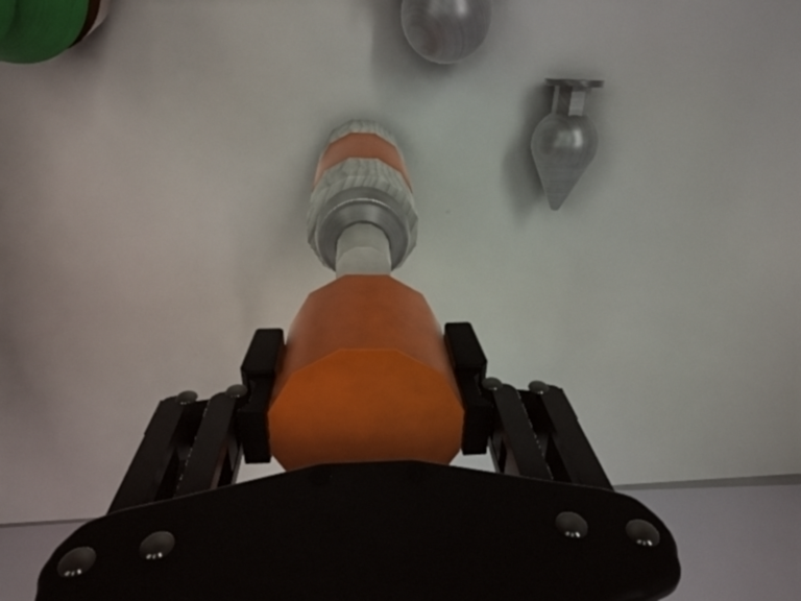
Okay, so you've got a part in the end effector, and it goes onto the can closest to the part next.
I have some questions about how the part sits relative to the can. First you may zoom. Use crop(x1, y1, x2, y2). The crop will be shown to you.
crop(260, 190, 640, 570)
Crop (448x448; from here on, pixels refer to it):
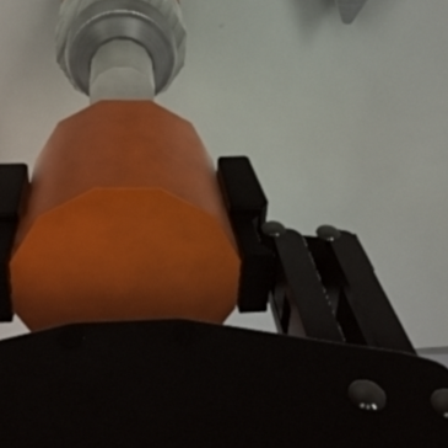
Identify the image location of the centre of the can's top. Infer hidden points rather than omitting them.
[122, 97]
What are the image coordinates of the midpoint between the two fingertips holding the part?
[125, 201]
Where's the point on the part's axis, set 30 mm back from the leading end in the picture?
[125, 254]
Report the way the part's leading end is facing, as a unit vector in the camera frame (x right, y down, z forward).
[-0.06, -0.42, 0.90]
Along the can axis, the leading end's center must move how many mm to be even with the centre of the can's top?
30 mm
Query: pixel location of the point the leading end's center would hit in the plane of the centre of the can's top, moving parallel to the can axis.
[123, 118]
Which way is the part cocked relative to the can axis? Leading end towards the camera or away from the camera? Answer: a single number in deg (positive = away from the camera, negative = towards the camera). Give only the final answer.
6
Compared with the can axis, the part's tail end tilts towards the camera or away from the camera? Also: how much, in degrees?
towards, 6°
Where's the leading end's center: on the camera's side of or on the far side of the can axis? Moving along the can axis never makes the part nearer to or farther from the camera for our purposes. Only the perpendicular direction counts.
far side
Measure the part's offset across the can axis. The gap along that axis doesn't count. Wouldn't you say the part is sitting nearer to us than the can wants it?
No
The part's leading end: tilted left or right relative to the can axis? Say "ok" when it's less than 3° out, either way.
ok
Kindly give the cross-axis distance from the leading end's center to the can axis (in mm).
7 mm
